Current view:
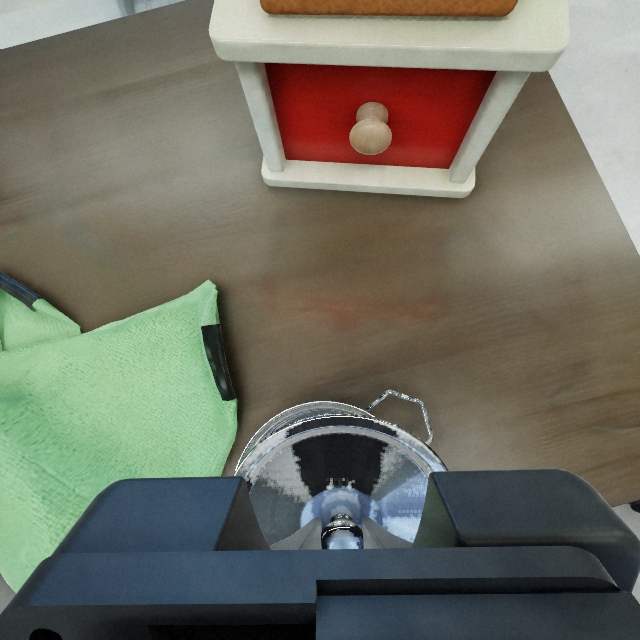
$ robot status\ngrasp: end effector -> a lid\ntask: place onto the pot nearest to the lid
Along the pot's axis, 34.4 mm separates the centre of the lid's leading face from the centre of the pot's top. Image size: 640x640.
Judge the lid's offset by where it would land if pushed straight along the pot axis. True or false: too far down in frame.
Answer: False
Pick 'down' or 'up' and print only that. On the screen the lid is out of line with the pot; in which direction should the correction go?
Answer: down
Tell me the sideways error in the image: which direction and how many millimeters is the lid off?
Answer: Right, 8.4 mm
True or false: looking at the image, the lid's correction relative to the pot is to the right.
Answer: False
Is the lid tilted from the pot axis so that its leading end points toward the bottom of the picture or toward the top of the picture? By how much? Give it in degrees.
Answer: 24° up
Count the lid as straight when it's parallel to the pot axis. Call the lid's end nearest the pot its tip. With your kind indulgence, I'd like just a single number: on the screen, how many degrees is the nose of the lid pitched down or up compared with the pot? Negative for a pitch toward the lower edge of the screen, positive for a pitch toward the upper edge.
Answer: +24°
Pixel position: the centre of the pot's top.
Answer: x=324, y=499
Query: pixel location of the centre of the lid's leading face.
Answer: x=341, y=519
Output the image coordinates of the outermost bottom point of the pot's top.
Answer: x=324, y=610
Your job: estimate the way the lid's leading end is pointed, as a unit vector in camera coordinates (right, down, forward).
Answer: [0.03, -0.21, 0.98]
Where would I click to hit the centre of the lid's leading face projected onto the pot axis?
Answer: x=321, y=522
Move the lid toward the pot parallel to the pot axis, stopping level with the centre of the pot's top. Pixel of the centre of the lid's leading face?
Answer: x=340, y=496
